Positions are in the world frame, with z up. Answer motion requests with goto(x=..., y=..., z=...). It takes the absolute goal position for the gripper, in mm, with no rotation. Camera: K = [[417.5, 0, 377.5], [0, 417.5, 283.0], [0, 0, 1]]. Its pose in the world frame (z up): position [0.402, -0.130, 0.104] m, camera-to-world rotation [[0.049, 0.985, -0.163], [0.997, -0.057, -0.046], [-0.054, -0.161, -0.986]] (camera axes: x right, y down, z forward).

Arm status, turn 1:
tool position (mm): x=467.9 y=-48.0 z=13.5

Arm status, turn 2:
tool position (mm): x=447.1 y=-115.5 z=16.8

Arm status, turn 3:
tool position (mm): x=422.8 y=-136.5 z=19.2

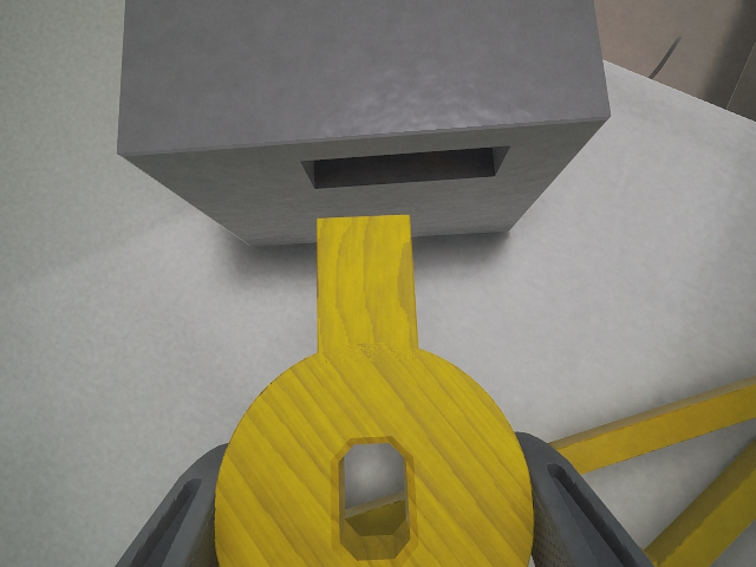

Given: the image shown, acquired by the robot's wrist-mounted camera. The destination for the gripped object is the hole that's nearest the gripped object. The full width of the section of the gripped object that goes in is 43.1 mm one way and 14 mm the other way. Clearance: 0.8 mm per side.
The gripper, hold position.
goto(x=422.8, y=-136.5, z=19.2)
